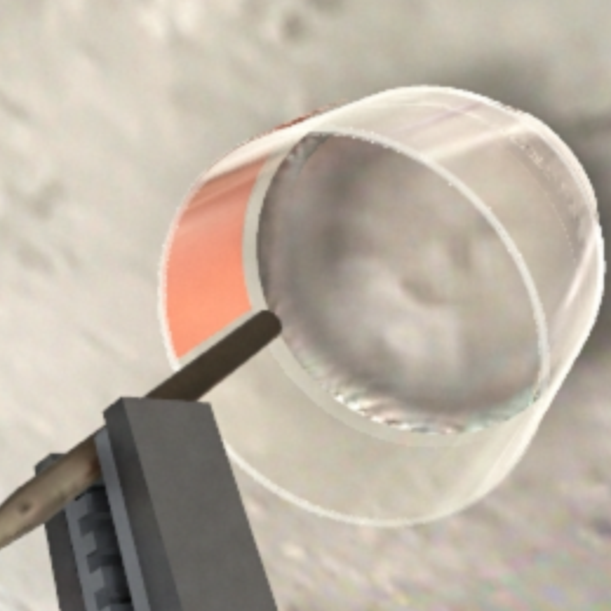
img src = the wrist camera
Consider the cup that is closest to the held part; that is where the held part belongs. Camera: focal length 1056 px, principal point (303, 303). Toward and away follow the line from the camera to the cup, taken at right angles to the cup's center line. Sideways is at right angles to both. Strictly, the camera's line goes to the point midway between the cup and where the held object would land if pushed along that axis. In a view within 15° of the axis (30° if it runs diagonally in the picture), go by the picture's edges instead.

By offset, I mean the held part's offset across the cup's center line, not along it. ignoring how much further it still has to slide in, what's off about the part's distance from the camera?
it's too far
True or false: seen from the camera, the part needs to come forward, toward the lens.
True
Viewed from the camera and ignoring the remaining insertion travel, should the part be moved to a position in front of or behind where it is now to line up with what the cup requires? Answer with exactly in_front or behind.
in_front
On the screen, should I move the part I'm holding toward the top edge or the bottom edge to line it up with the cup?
bottom
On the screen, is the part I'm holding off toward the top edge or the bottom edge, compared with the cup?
top
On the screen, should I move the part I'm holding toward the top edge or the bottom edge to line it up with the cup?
bottom
